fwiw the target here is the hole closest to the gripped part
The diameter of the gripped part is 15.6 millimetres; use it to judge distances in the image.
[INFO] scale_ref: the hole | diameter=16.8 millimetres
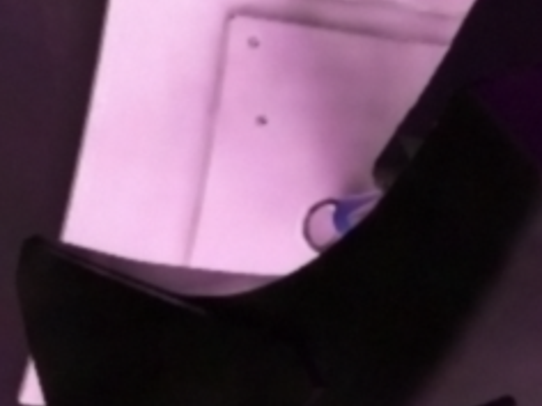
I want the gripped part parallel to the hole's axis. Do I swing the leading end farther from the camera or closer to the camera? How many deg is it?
Can't tell exactly from this view: somewhere between 26° closer and 3° farther. A closer look or another angle would help.

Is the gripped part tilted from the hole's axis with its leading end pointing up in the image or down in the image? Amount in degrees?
Hard to tell from this view: probably between 10° up and 19° down. A closer look or another angle would help.

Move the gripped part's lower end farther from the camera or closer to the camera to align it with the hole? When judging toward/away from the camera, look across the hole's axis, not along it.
closer

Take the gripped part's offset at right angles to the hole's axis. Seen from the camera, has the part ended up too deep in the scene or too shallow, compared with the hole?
Too deep

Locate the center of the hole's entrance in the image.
(327, 226)

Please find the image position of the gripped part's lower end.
(349, 216)

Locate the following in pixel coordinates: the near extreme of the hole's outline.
(309, 226)

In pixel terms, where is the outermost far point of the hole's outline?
(346, 225)
